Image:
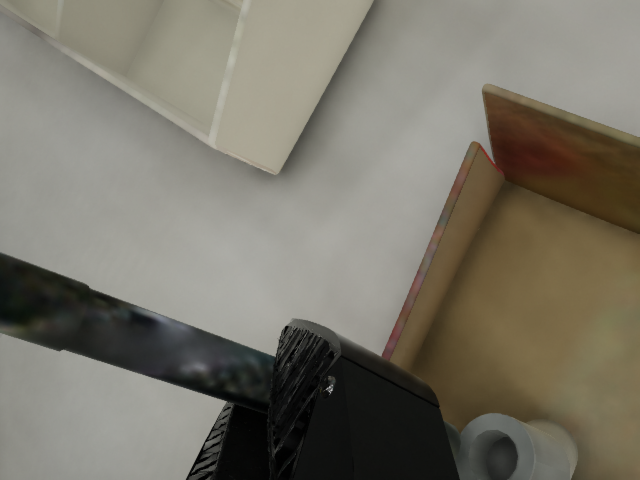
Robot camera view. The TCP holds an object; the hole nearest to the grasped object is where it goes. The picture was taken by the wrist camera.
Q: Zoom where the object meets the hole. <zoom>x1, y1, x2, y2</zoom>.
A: <zoom>360, 240, 600, 480</zoom>
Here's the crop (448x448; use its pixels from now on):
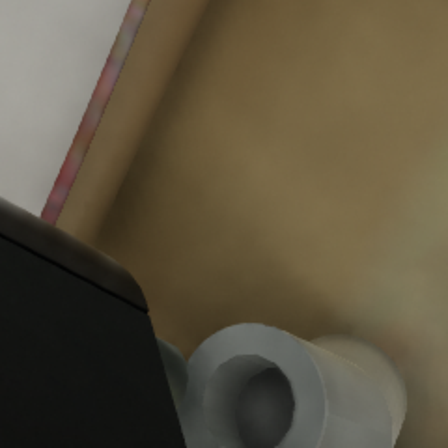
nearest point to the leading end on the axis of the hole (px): (243, 402)
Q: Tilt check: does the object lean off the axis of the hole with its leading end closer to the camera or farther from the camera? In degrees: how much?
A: closer, 15 degrees
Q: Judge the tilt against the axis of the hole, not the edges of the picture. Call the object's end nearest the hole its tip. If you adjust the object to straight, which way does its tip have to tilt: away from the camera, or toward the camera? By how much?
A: Away from the camera, 15 degrees
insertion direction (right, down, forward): [0.61, 0.37, 0.70]
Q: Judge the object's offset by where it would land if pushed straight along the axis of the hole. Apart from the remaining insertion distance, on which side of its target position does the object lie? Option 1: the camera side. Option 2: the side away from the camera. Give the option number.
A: 2
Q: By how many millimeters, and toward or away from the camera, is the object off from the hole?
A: 14.5 mm away from the camera.
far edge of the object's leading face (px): (135, 374)
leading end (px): (163, 384)
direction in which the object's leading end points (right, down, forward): [0.78, 0.38, 0.49]
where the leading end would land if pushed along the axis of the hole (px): (168, 385)
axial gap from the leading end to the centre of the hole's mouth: 1.6 mm
